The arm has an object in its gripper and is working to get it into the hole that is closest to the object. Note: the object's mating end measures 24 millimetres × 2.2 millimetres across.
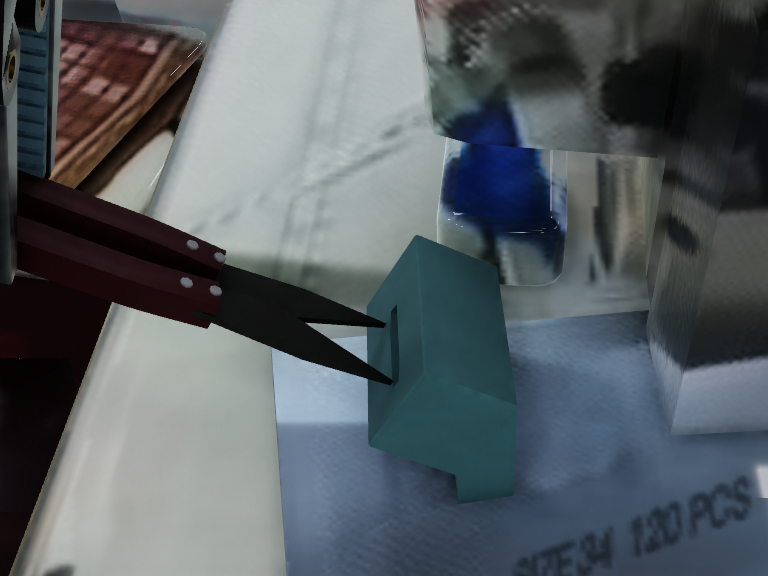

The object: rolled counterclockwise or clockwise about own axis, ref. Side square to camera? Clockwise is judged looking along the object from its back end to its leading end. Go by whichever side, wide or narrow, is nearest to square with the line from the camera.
clockwise
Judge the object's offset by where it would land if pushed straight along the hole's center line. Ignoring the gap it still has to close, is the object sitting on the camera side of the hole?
No
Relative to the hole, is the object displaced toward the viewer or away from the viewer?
Away from the viewer
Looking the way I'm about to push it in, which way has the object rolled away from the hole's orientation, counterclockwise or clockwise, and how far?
Counterclockwise, 7°.
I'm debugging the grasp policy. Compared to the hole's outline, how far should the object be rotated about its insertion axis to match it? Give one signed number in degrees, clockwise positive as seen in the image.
7°
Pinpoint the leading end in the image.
[388, 353]
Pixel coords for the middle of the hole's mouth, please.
[394, 345]
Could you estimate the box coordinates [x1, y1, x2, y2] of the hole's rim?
[390, 305, 399, 387]
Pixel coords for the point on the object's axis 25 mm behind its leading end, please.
[291, 318]
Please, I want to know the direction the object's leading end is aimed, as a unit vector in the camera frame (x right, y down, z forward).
[0.89, 0.34, 0.31]
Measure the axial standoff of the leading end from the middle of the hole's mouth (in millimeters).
0
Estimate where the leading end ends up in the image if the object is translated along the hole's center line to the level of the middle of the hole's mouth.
[389, 353]
